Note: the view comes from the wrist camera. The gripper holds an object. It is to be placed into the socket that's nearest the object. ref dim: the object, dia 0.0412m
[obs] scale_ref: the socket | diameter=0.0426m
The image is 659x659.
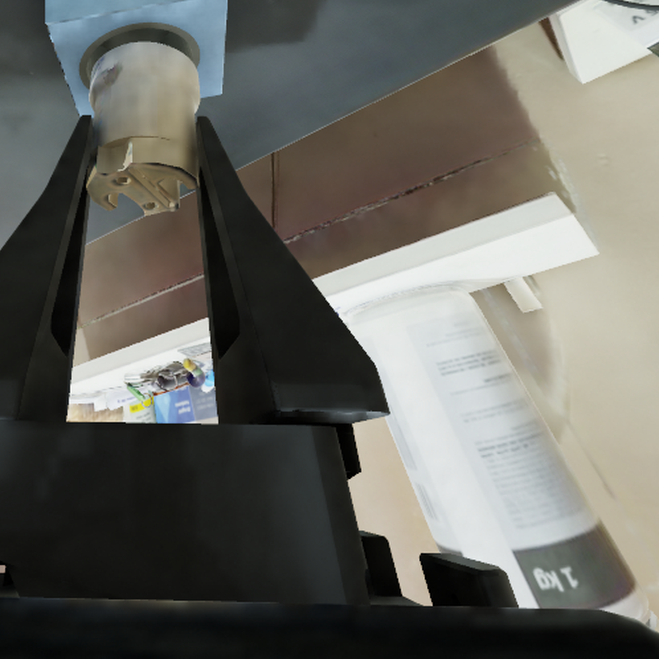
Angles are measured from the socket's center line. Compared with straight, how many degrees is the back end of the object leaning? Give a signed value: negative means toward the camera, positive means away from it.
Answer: -5°

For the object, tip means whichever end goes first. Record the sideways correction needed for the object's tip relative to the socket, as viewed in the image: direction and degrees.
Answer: Left, 9°

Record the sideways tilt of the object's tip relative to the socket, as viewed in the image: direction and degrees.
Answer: Right, 9°
